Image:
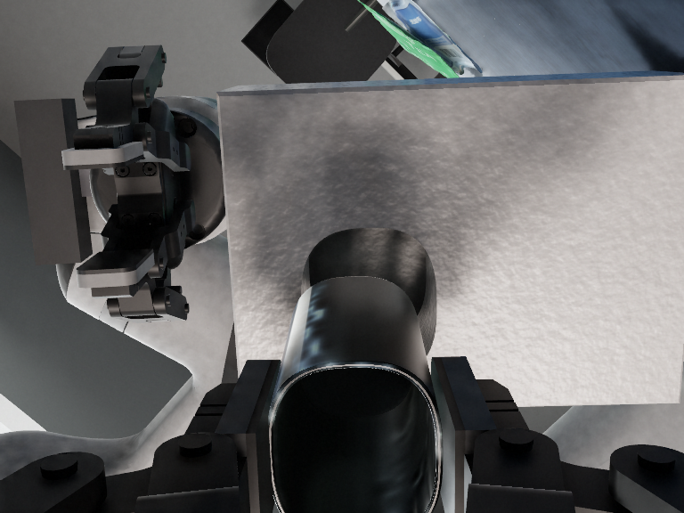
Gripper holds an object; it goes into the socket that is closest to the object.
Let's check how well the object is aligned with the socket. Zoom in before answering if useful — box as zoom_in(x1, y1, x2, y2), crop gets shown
zoom_in(140, 110, 520, 490)
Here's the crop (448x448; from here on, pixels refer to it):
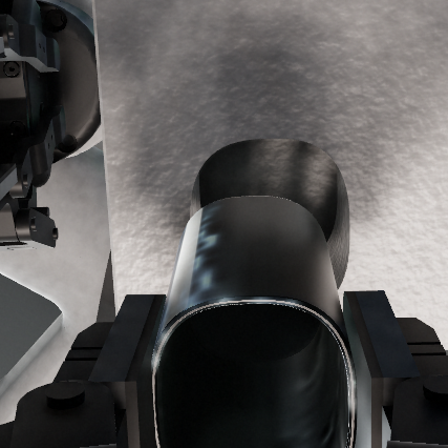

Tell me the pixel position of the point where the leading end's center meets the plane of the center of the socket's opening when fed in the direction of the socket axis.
(253, 276)

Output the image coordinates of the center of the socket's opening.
(270, 230)

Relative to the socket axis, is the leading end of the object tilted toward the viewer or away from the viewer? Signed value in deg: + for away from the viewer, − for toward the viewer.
-1

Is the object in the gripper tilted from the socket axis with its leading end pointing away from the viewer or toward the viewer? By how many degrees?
1 degree toward

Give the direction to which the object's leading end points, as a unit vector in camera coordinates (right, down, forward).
[0.02, -0.28, 0.96]

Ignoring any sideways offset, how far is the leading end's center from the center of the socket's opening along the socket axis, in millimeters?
2.2 mm

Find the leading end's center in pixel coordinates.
(253, 280)

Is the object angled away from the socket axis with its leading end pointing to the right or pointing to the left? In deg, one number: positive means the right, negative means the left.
0

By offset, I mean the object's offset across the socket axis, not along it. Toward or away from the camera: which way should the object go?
Toward the camera

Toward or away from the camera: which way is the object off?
Away from the camera

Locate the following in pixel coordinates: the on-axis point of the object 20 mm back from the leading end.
(253, 323)

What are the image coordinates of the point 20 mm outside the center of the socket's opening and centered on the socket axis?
(271, 266)
